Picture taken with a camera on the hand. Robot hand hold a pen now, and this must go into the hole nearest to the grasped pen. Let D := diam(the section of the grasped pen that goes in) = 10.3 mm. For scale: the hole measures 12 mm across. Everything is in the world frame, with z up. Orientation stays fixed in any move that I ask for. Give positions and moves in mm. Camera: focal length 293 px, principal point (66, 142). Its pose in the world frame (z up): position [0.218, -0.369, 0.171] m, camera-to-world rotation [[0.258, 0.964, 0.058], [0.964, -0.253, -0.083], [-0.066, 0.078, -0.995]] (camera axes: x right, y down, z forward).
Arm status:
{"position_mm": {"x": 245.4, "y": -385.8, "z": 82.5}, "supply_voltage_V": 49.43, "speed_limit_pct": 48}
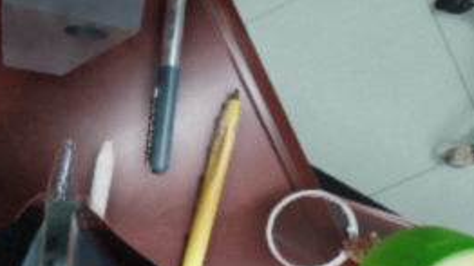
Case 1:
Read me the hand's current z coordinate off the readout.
82.5 mm
